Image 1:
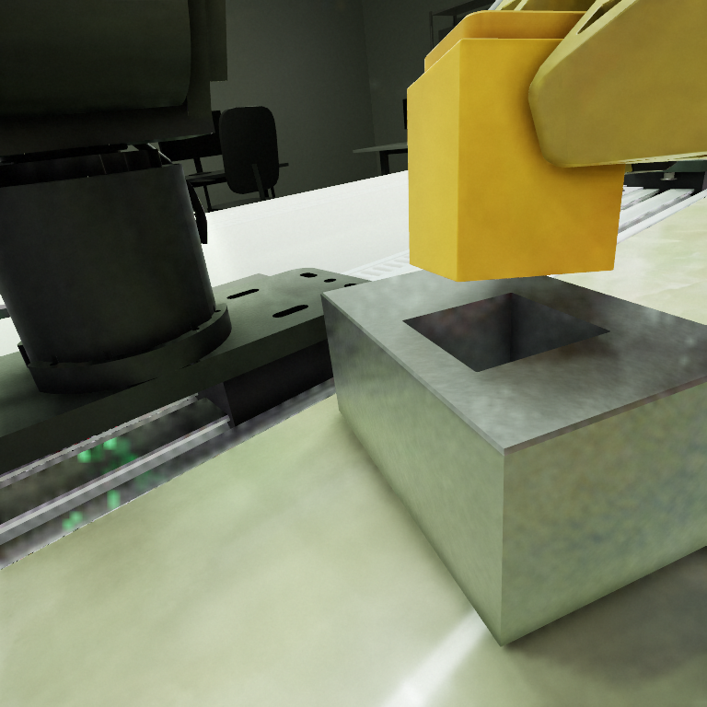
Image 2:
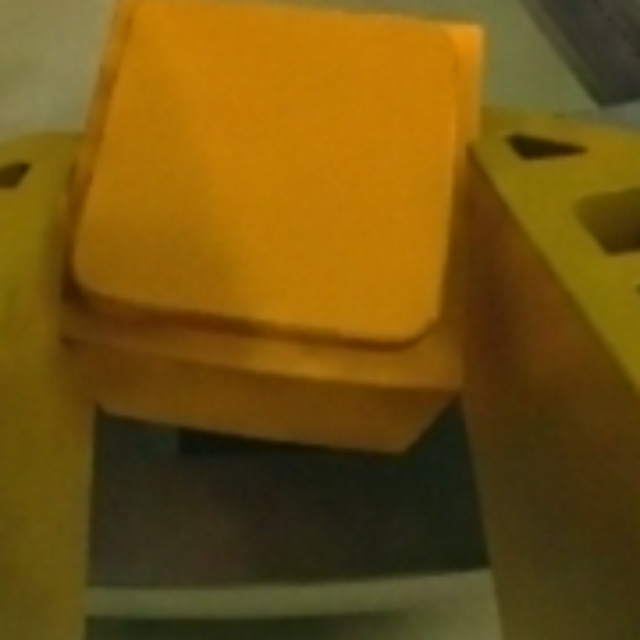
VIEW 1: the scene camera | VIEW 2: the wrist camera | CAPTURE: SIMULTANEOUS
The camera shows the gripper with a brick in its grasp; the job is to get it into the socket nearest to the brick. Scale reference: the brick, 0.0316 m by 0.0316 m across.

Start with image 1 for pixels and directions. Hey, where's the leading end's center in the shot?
[499, 267]

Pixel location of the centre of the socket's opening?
[497, 325]

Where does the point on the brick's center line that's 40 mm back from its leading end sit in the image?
[507, 57]

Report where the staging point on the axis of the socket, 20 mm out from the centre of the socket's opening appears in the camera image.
[497, 236]

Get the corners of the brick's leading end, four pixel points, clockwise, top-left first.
[408, 264], [528, 256], [614, 270], [456, 282]

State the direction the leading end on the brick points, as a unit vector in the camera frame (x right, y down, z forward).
[0.05, 0.95, 0.29]

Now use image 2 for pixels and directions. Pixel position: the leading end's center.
[275, 300]

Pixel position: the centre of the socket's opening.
[274, 327]

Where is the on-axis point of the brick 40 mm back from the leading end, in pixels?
[274, 169]

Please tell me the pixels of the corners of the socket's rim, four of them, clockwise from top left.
[147, 220], [396, 200], [420, 440], [138, 455]

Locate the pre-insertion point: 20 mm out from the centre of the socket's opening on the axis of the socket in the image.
[252, 265]

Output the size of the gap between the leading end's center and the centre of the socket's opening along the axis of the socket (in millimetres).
13 mm

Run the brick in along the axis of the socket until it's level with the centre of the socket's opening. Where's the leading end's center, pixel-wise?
[287, 337]

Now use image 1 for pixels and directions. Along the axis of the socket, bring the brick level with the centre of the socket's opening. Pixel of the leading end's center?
[498, 321]

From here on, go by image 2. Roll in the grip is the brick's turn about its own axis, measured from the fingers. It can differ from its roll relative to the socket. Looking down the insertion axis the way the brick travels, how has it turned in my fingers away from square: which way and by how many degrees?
Clockwise, 11 degrees

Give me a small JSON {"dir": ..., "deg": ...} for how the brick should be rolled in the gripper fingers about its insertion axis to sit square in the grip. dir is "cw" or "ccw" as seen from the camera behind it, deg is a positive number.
{"dir": "ccw", "deg": 11}

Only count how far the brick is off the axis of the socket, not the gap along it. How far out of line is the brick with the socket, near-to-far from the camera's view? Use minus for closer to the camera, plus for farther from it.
-2 mm

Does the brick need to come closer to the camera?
No.

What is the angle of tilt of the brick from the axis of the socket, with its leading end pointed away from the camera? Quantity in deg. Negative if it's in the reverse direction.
8

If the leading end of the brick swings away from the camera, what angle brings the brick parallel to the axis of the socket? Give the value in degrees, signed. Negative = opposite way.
-8

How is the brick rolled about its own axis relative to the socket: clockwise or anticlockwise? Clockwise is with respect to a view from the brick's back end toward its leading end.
clockwise

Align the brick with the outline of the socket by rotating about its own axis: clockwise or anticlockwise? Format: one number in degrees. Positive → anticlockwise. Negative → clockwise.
10

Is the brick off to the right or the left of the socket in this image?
The right

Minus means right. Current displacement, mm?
-1 mm

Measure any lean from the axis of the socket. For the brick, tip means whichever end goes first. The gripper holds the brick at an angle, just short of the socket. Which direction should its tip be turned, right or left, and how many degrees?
Right, 4 degrees

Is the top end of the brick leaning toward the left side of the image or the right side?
Right side
